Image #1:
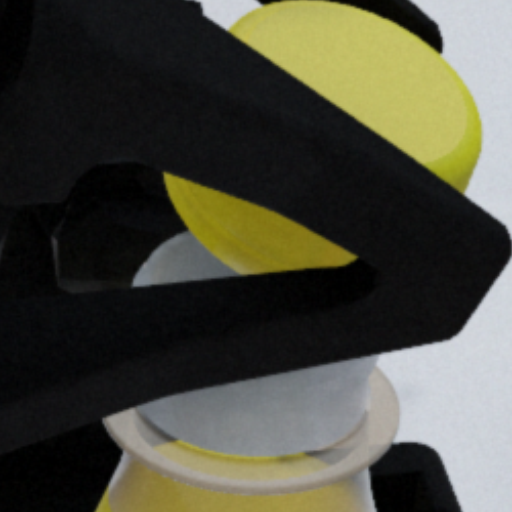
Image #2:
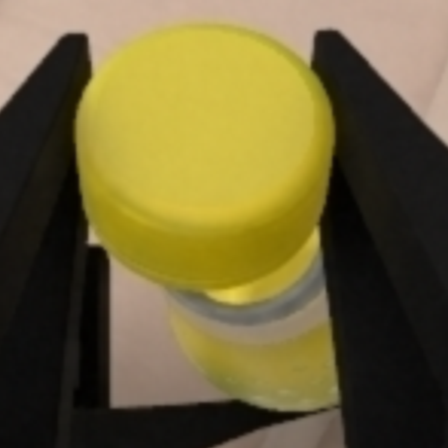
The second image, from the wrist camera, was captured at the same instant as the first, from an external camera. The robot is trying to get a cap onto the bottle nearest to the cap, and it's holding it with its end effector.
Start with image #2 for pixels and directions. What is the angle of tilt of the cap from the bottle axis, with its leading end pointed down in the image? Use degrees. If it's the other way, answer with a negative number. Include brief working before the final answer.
Leading end at (203, 185)
10 mm back along its center line: (204, 148)
If it were straight, that would be at (186, 167)
The difference has a component of 19.2 px up in the image
At about 7.76 px/mm, that's 19.2 / 7.76 = 2.5 mm
Its rear end leans asin(2.5 / 10) = 14° that way, so its leading end points down in the image
=> 14
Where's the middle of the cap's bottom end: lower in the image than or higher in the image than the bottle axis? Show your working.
Leading end at (203, 185), bottle at (239, 226)
Gap along the axis ≈ 6.5 mm
Pushed straight on, it lands at (213, 196)
Its miss has a component of 32.3 px up in the image
Scale that way ≈ 6.9 px/mm
Offset = 32.3 / 6.9 = 4.7 mm
=> higher
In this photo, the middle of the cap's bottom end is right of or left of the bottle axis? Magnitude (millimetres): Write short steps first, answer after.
Leading end at (203, 185), bottle at (239, 226)
Gap along the axis ≈ 6.5 mm
Pushed straight on, it lands at (213, 196)
Its miss has a component of 24.6 px left
Scale that way ≈ 7.35 px/mm
Offset = 24.6 / 7.35 = 3.3 mm
=> left, 3.3 mm
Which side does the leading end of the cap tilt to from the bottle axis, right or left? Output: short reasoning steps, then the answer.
Leading end at (203, 185)
10 mm back along its center line: (204, 148)
If it were straight, that would be at (186, 167)
The difference has a component of 17.5 px right
At about 8.25 px/mm, that's 17.5 / 8.25 = 2.1 mm
Its rear end leans asin(2.1 / 10) = 12° that way, so its leading end points left
=> left
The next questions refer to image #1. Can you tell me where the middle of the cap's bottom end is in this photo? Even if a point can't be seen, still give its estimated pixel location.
(298, 208)
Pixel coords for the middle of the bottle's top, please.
(258, 279)
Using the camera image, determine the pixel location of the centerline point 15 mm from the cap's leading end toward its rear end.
(347, 105)
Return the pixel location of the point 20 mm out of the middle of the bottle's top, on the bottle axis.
(269, 116)
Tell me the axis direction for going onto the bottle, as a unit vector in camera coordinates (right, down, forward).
[-0.07, 0.87, 0.49]
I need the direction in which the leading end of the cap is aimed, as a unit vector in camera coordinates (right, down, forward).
[-0.36, 0.73, 0.58]
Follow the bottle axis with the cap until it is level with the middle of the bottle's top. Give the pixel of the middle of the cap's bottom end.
(294, 260)
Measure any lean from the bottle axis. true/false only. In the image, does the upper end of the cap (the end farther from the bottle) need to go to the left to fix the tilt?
true
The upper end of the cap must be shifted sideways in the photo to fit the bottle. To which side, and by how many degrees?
Left, 17°
